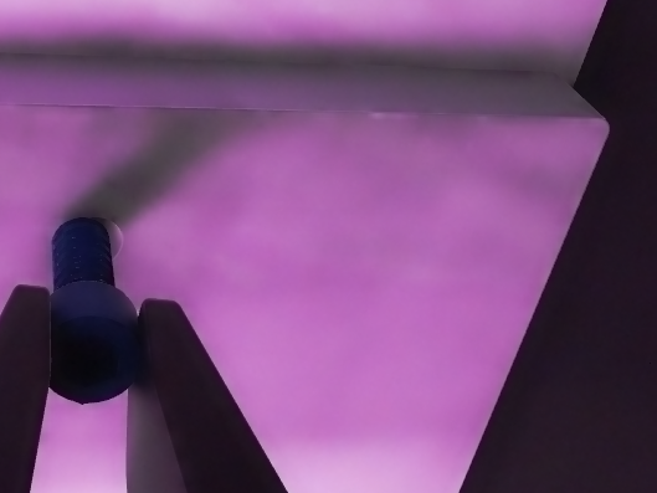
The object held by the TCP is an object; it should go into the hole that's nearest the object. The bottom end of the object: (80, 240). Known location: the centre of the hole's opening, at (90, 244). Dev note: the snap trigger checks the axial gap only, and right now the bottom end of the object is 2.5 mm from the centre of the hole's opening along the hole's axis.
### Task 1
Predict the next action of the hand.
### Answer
Swing the object's back end 7° to the right and 11° further from the camera, pivoting on its leading end. Move the object 1.2 mm to the right and 3.3 mm further from the camera. Then push it straight in.
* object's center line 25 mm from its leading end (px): (88, 346)
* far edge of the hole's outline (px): (98, 267)
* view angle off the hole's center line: 40°
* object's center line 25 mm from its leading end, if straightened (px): (124, 367)
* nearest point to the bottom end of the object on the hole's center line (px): (94, 255)
